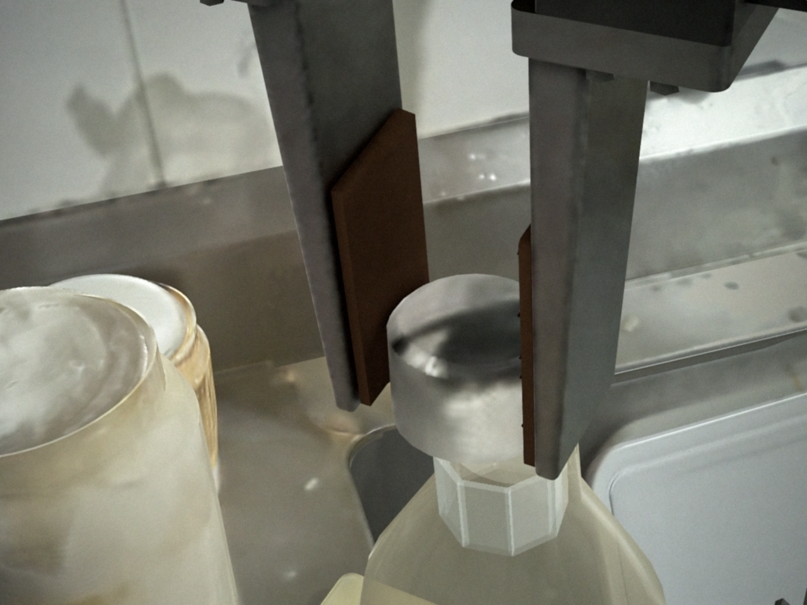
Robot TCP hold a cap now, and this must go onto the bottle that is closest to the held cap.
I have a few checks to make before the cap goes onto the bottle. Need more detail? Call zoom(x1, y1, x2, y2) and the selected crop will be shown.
zoom(340, 260, 640, 560)
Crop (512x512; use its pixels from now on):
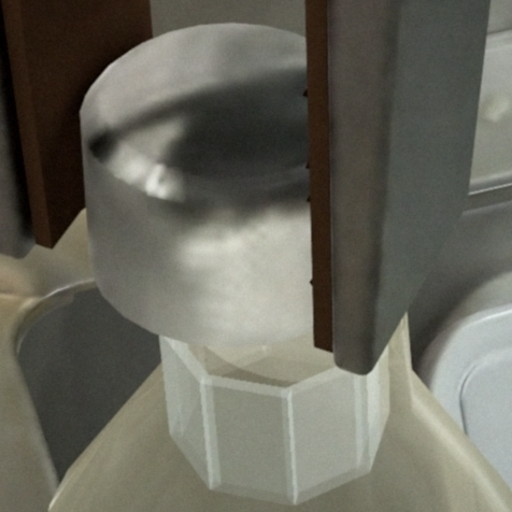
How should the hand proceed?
Tilt the cap's top 2 deg left, pivoting on its lower end. Move the cap 4.1 mm right. Then slide it straight on.
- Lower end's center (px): [230, 249]
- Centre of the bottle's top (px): [273, 316]
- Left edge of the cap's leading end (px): [88, 252]
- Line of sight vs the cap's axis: 50 deg
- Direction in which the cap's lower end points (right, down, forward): [0.04, 0.81, 0.58]
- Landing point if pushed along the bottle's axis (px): [235, 320]
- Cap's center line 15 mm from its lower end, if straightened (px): [223, 137]
